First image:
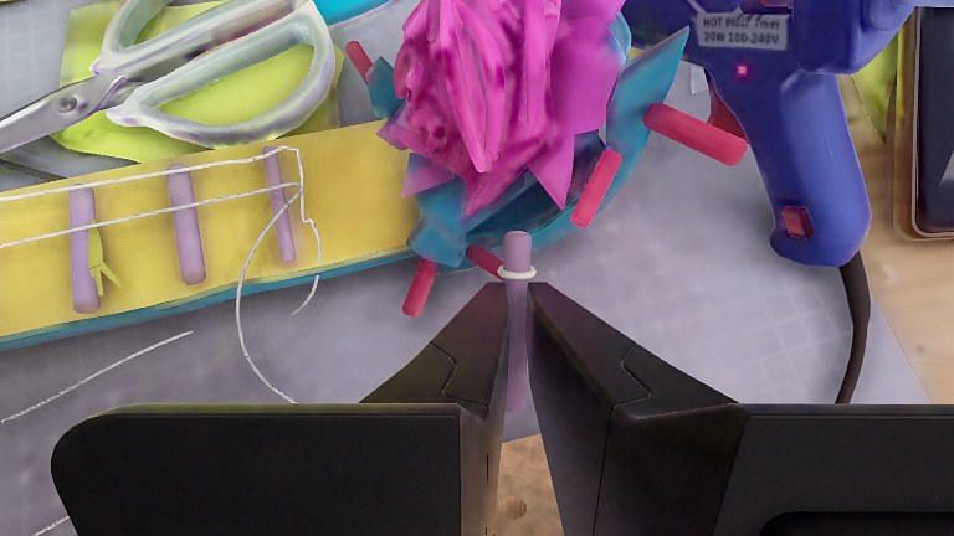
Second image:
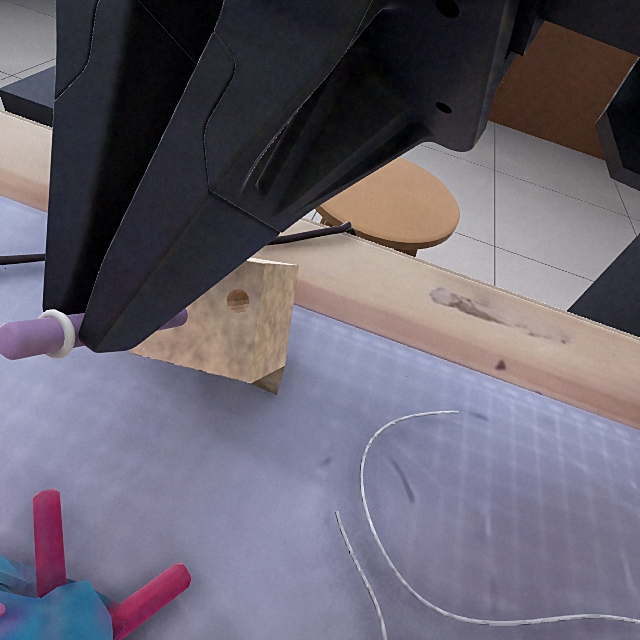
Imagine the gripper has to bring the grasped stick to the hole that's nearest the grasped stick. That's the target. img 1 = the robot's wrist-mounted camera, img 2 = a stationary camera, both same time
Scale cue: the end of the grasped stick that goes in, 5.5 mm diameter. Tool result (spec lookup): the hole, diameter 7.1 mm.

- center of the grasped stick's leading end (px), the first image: [512, 408]
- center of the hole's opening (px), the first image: [511, 507]
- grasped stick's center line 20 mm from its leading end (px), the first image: [515, 325]
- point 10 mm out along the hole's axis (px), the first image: [511, 472]
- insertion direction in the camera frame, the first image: [0.01, 0.95, 0.32]
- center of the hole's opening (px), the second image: [237, 301]
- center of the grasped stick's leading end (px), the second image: [179, 313]
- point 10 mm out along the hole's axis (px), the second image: [219, 303]
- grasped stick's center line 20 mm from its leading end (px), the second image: [112, 324]
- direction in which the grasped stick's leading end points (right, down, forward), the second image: [0.33, -0.12, 0.94]
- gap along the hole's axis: 26 mm
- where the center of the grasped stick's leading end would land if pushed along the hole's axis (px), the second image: [234, 306]
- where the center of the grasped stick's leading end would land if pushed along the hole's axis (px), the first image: [511, 502]

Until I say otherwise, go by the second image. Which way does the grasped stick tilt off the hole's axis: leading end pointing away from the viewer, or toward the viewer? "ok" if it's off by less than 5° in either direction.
ok

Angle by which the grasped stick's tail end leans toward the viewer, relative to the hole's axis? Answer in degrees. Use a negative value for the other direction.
-2

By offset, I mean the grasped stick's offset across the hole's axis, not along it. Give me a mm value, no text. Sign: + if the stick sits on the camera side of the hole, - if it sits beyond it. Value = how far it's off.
-1
